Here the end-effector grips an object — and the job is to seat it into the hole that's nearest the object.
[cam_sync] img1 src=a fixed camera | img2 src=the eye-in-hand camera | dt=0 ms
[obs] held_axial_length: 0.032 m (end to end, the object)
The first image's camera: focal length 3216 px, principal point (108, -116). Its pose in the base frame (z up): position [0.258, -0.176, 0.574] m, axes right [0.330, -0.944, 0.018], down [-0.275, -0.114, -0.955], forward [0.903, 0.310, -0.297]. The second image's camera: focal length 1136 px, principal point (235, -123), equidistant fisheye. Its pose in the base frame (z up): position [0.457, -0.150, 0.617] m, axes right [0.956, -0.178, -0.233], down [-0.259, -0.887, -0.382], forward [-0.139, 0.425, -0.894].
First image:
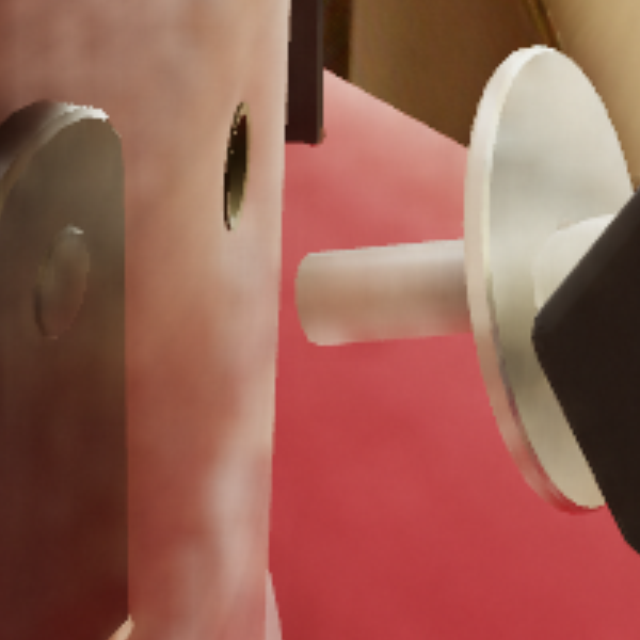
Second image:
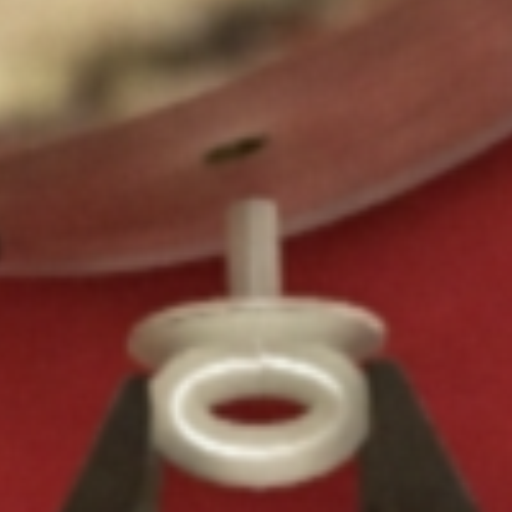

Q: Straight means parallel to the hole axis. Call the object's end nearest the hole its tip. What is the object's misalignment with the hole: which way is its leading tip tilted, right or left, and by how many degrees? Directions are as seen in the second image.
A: Right, 14.2 degrees
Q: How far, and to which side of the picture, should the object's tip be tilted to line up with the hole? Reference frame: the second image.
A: 14.2° to the left
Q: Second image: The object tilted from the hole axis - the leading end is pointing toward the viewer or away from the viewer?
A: Away
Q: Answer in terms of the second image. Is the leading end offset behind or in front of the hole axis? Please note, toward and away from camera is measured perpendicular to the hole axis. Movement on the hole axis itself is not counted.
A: Behind
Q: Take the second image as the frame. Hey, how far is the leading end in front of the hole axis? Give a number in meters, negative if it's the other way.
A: -0.0077
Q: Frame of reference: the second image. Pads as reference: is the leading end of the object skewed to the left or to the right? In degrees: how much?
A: Left, 2.1°
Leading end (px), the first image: (314, 299)
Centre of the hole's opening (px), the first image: (241, 167)
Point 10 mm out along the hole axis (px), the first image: (404, 183)
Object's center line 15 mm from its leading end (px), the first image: (546, 279)
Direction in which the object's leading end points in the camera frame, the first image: [-0.88, 0.14, 0.45]
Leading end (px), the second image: (251, 208)
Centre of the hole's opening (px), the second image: (235, 152)
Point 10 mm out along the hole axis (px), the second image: (263, 240)
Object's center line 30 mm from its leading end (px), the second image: (261, 471)
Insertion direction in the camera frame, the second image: [-0.30, -0.85, 0.44]
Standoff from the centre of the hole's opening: 0.0051 m
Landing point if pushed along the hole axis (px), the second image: (238, 167)
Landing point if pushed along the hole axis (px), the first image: (232, 290)
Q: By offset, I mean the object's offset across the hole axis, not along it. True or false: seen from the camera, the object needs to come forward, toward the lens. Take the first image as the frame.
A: True
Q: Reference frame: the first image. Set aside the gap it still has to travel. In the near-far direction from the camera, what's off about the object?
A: It's too far from the camera.
